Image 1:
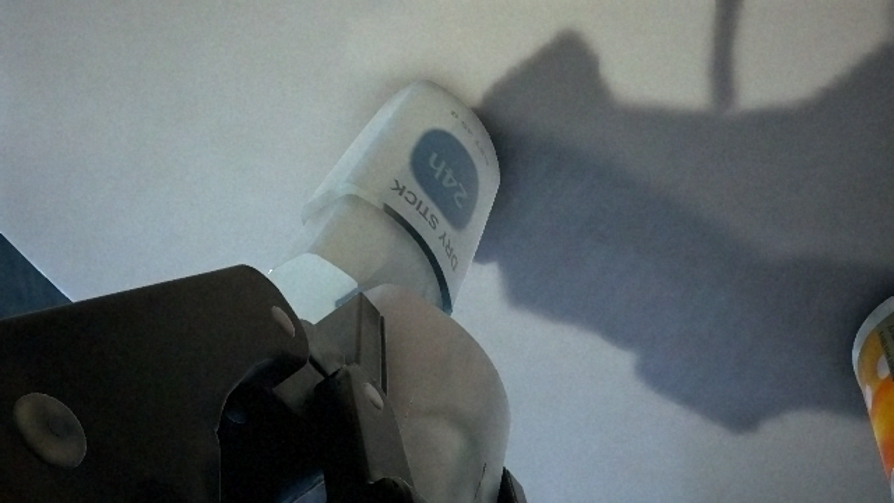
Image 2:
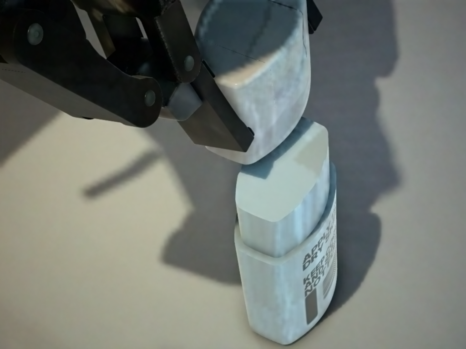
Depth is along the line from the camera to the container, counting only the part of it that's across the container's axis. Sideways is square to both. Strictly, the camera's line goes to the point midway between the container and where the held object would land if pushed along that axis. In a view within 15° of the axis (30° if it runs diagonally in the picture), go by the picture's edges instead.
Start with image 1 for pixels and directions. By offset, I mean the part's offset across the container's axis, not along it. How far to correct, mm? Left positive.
20.0 mm
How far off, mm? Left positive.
-20.0 mm
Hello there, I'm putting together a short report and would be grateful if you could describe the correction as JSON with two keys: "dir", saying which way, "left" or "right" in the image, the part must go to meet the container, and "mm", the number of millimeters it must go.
{"dir": "left", "mm": 20.0}
